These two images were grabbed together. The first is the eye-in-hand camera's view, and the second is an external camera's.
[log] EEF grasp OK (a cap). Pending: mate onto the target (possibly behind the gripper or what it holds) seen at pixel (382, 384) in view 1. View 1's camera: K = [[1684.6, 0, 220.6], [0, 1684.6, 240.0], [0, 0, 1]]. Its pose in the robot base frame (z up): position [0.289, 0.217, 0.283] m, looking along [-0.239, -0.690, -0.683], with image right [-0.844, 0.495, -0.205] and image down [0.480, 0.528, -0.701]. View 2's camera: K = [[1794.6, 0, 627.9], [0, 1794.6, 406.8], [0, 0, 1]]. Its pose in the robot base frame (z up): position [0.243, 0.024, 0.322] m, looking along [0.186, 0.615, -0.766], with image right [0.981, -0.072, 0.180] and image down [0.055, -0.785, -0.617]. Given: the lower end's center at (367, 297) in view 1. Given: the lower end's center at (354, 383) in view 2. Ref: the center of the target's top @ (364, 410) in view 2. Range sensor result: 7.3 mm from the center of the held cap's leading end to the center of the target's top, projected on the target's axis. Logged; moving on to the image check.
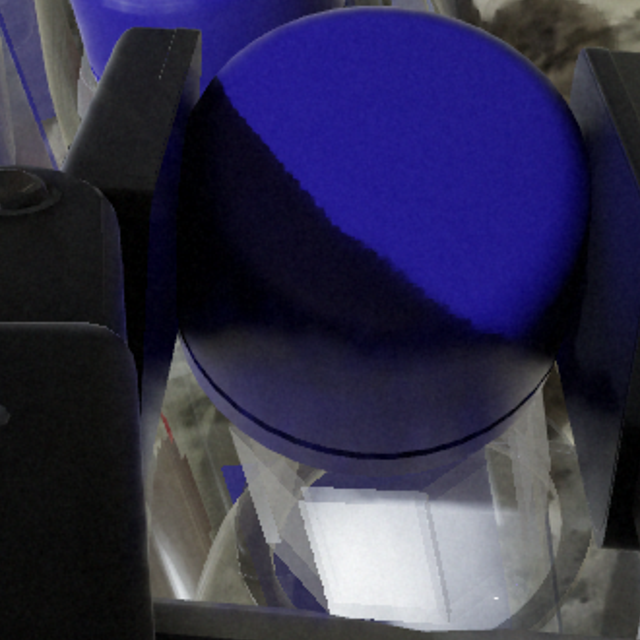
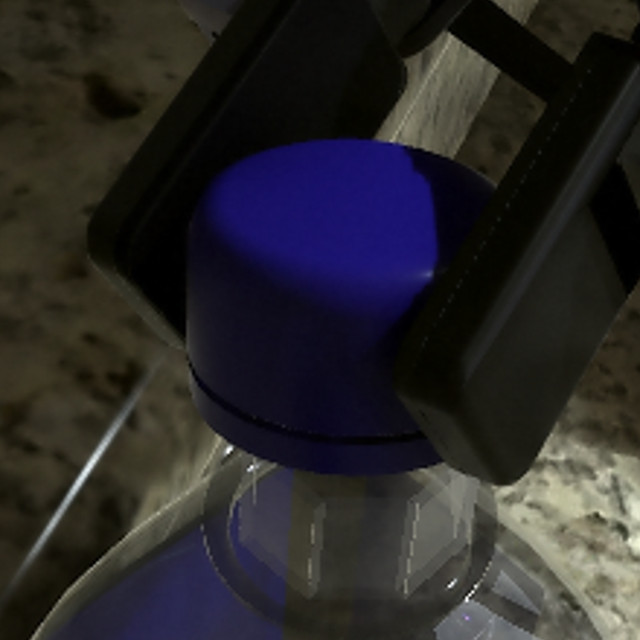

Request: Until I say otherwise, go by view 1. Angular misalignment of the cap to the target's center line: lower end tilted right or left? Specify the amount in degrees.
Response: left, 10°

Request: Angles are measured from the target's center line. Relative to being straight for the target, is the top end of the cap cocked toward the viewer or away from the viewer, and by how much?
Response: Toward the viewer, 16°

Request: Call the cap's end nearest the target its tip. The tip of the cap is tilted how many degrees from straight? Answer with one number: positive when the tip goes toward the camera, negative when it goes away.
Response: -16°

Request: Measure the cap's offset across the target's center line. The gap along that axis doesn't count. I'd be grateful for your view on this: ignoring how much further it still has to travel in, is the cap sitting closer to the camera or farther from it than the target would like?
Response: farther

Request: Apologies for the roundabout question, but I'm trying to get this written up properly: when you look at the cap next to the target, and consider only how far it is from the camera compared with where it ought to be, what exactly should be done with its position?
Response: Move it closer to the camera
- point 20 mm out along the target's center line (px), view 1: (344, 207)
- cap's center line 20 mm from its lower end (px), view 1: (386, 154)
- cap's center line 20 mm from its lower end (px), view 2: (359, 196)
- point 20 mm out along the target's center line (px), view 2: (378, 276)
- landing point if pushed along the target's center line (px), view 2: (349, 429)
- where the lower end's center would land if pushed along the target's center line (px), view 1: (380, 358)
